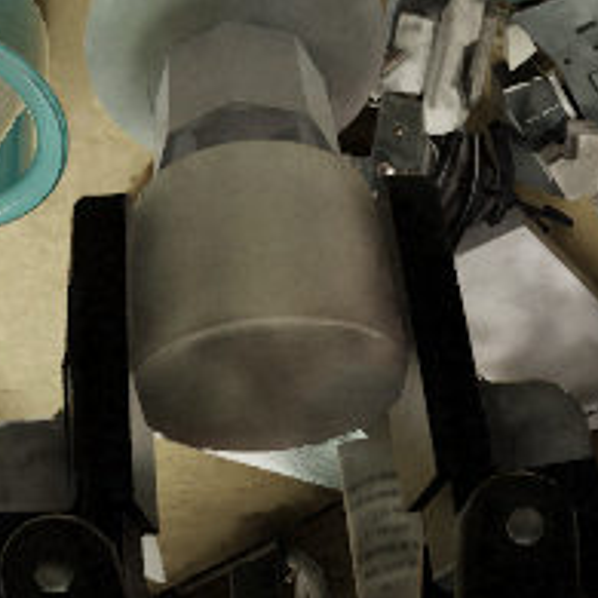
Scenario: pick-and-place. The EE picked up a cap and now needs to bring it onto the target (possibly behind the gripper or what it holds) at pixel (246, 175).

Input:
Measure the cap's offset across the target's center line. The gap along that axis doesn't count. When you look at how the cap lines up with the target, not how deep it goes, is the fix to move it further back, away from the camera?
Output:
Yes
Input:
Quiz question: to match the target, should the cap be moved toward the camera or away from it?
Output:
Away from it
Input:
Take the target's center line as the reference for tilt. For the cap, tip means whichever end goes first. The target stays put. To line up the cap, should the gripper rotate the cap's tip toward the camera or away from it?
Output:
Rotate the tip 5° away from the camera.
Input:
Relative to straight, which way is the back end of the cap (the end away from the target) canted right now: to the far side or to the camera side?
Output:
Far side
